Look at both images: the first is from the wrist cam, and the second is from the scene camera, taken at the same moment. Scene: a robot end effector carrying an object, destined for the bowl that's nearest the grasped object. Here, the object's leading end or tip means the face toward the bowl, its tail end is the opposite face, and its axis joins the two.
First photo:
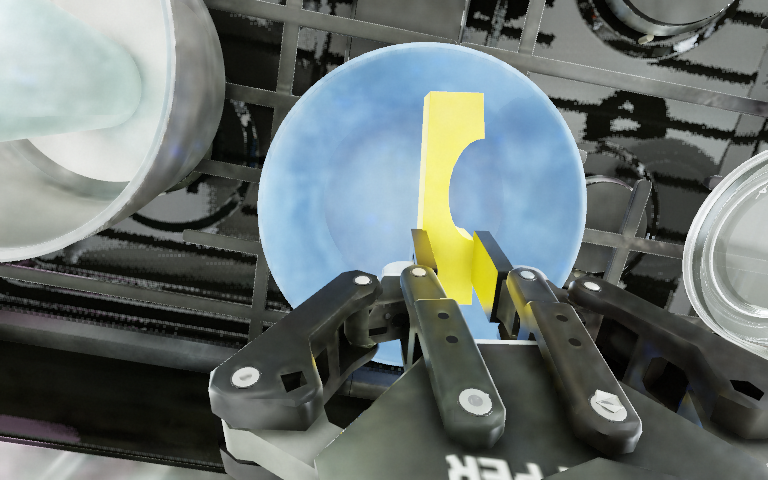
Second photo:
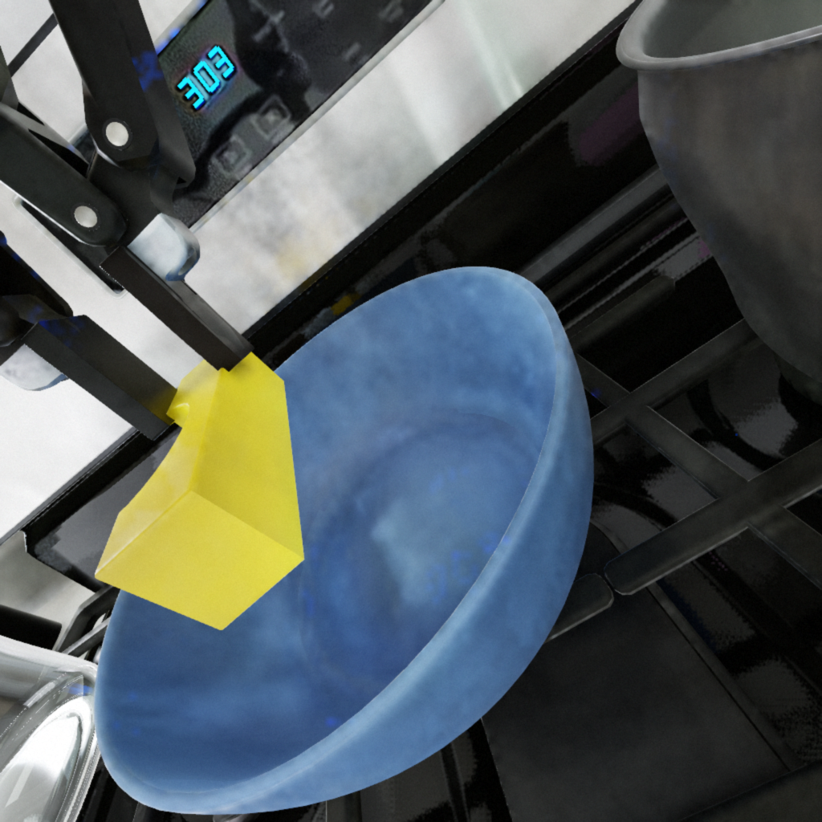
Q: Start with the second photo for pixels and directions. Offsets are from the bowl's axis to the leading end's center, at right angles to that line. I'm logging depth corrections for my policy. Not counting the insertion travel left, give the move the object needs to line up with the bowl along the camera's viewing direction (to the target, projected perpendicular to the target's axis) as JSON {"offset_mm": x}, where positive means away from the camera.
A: {"offset_mm": 9}

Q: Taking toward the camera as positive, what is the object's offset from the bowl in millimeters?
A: 9 mm

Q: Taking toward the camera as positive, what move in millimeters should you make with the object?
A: -9 mm

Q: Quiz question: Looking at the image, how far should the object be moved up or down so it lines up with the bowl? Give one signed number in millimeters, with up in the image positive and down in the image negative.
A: +13 mm

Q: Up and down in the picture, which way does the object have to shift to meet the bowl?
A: Up

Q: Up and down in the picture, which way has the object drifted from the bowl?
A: Down
